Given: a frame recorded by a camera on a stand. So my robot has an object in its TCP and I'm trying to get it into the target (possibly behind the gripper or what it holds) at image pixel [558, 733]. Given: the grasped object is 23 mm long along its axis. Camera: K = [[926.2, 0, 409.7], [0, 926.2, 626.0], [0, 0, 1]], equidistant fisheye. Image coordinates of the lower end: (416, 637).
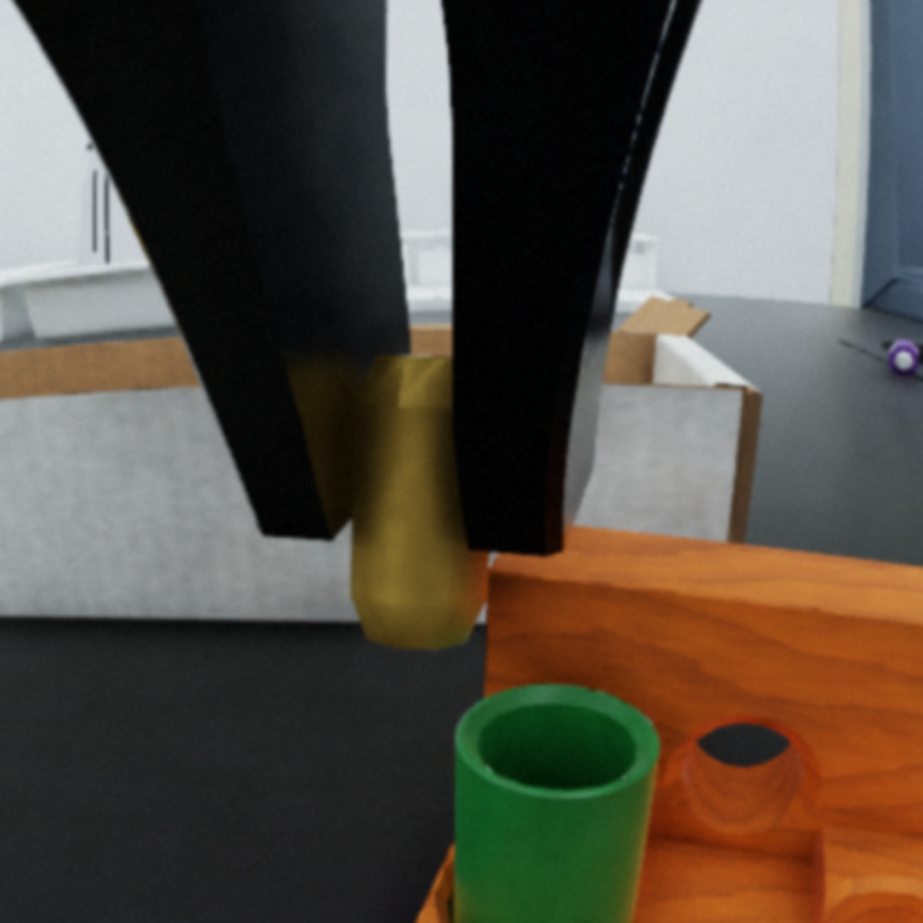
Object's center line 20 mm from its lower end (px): (424, 394)
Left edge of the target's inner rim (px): (470, 731)
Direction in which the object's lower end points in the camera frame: [-0.03, 0.97, 0.24]
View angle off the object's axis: 75°
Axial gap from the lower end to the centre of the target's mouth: 9.0 mm
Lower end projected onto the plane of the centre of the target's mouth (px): (417, 728)
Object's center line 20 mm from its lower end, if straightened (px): (411, 400)
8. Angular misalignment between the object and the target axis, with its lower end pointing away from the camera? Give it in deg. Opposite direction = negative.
-13
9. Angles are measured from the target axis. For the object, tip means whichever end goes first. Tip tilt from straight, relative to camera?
13° toward the camera.
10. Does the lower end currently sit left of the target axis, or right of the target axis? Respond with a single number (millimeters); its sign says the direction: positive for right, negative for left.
-12.3
